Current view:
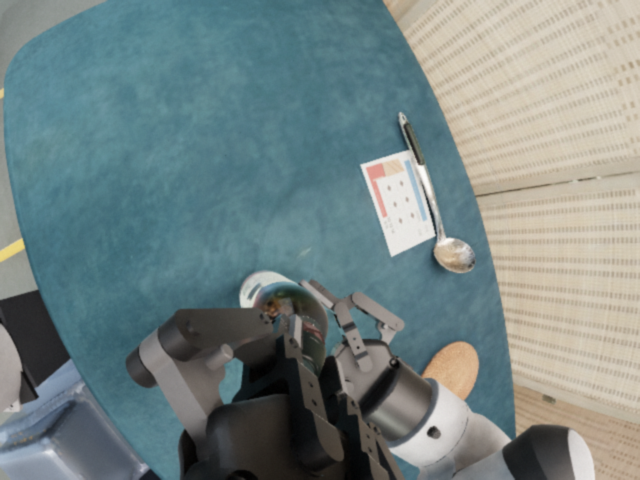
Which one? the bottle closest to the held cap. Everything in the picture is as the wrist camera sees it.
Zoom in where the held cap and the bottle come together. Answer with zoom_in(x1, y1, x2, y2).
zoom_in(250, 300, 360, 410)
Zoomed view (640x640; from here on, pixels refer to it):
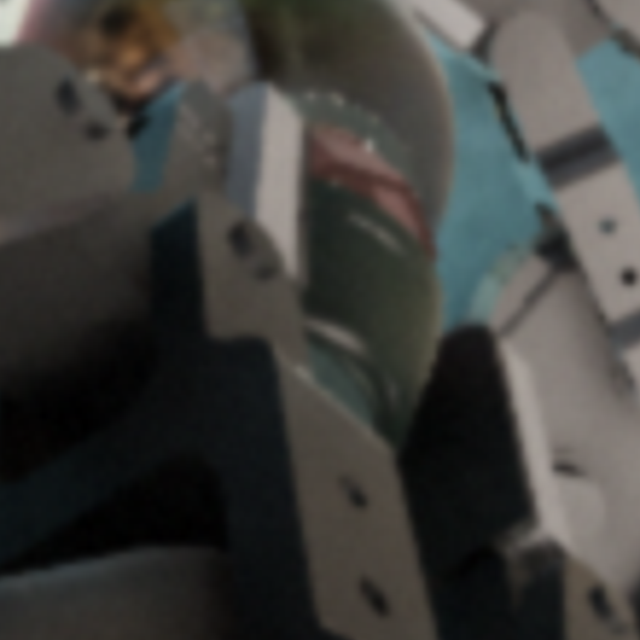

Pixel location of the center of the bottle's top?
(336, 262)

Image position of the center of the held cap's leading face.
(305, 282)

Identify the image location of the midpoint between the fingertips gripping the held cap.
(318, 307)

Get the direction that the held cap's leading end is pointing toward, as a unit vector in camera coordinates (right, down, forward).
[0.23, -0.34, 0.91]

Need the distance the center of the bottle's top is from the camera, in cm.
20.0 cm

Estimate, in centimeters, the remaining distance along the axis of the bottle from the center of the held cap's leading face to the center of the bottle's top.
1.68 cm

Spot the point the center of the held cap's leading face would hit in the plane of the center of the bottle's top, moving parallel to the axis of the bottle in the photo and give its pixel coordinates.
(266, 233)

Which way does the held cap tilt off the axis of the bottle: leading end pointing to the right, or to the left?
right

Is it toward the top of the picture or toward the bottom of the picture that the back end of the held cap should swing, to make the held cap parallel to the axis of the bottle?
up

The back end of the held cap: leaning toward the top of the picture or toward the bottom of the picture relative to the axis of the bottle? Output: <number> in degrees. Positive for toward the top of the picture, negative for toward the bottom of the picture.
-20

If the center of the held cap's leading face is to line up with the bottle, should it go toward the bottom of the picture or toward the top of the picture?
down
